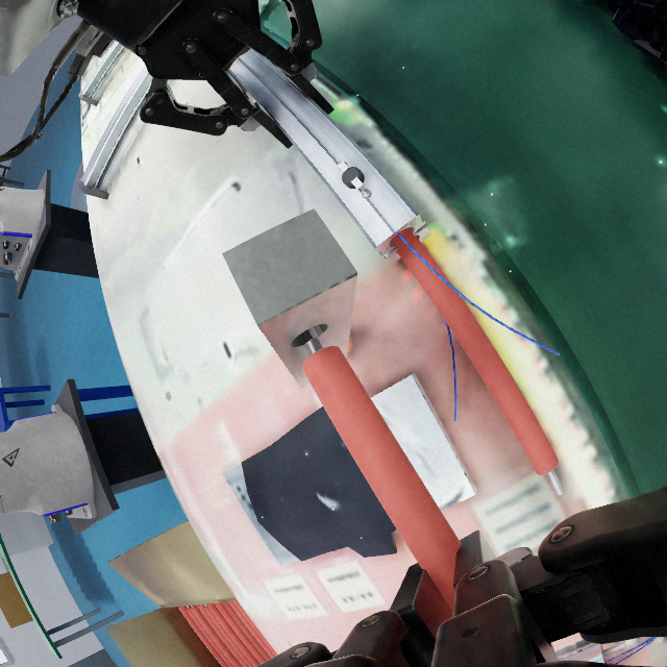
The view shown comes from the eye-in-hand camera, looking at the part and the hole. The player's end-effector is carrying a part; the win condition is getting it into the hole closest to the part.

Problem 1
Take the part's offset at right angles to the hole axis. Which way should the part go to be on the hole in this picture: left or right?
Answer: right
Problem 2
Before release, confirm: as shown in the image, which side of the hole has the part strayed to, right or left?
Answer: Left
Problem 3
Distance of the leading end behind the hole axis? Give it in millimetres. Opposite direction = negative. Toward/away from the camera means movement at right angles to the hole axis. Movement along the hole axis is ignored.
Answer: -4
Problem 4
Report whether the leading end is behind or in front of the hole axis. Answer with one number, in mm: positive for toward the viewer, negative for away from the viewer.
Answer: 4
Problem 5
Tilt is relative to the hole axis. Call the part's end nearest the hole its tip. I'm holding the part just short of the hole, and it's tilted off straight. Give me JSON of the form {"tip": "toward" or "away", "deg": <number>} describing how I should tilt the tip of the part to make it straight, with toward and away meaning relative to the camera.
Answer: {"tip": "toward", "deg": 7}
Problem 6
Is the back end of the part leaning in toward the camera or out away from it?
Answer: toward
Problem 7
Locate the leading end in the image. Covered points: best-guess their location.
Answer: [310, 341]
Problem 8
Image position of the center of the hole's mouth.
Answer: [309, 335]
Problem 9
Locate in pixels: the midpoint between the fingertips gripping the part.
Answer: [457, 571]
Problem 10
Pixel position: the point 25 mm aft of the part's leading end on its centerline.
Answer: [347, 403]
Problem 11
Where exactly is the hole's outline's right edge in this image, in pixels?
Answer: [328, 325]
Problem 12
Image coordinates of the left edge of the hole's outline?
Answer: [291, 346]
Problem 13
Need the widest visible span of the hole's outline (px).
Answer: 42 px
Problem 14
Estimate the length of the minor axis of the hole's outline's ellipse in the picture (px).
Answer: 12 px
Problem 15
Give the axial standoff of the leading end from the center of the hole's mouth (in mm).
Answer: 3 mm
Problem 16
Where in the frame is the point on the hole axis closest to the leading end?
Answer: [314, 343]
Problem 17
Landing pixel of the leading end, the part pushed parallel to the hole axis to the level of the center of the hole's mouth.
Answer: [306, 333]
